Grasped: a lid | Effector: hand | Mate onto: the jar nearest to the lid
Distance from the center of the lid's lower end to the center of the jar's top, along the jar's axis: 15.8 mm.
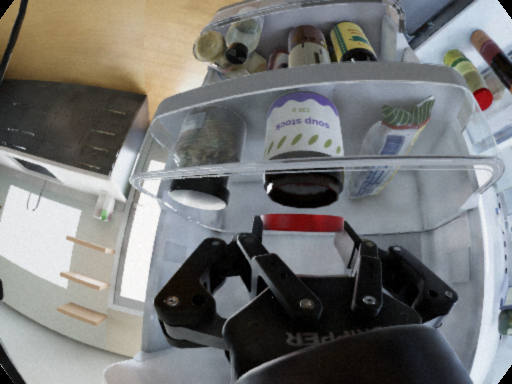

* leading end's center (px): (302, 217)
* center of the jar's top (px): (303, 197)
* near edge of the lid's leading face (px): (302, 213)
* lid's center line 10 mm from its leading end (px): (301, 230)
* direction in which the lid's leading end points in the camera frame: [0.06, -0.98, 0.18]
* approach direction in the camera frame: [0.12, -0.93, 0.36]
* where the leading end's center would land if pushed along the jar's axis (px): (303, 198)
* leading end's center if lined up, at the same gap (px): (302, 217)
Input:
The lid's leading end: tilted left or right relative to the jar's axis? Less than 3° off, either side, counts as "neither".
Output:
neither
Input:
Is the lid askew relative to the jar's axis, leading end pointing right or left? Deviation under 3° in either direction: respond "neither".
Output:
neither
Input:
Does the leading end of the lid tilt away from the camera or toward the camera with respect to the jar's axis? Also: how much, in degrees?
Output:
toward, 11°
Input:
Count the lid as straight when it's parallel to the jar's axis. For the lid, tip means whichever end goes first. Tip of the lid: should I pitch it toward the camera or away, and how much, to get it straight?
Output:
Away, 11°
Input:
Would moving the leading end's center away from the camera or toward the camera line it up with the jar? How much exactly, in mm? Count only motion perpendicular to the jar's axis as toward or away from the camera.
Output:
Hard to tell from this view: somewhere between 9 mm toward and 1 mm away. A closer look or another angle would help.
